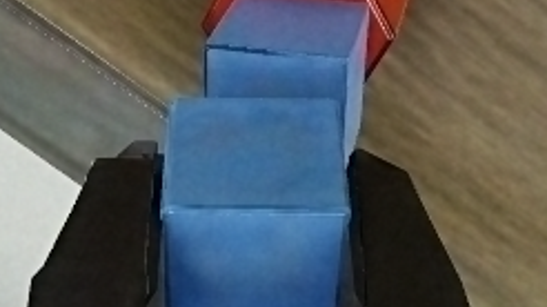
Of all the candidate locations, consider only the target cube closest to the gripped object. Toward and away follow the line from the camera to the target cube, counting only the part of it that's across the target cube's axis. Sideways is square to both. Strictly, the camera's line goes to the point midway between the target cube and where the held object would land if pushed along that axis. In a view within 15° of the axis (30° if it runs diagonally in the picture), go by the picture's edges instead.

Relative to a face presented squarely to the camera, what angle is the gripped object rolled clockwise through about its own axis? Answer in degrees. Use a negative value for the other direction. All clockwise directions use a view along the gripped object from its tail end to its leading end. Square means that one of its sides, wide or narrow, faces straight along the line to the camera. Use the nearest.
1.8
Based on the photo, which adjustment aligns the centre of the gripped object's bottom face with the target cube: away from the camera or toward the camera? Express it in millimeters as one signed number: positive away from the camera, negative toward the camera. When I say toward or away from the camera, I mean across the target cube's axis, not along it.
-0.4
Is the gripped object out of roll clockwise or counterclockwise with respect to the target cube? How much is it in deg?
Clockwise, 1.1 degrees
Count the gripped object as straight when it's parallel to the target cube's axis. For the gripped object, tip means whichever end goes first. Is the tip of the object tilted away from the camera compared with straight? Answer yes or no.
no
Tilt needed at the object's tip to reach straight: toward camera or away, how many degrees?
Away, 3.4°
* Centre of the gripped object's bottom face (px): [252, 164]
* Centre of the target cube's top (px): [272, 121]
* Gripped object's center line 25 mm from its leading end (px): [253, 260]
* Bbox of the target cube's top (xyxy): [201, 41, 349, 198]
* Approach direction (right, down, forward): [0.21, -0.51, 0.83]
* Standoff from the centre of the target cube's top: 16.3 mm
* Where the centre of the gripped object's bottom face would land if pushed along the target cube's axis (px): [271, 123]
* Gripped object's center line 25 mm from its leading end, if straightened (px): [216, 238]
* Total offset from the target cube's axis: 0.4 mm
